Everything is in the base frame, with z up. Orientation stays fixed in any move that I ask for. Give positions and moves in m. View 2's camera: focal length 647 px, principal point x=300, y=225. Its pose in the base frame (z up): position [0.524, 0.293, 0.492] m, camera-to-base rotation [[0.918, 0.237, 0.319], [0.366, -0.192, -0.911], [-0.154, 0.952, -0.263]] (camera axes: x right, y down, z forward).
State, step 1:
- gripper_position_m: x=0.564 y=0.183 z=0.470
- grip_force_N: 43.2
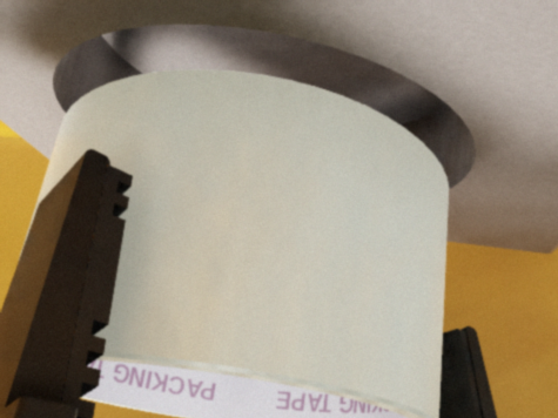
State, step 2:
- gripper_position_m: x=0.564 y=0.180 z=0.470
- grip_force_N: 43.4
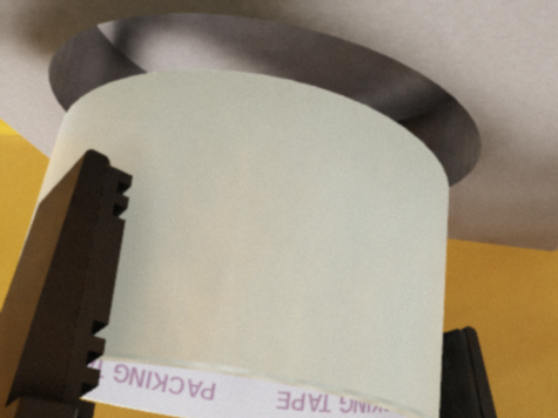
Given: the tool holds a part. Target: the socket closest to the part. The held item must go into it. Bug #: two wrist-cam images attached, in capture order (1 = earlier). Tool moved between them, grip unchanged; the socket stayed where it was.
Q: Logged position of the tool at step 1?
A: x=0.564 y=0.183 z=0.470
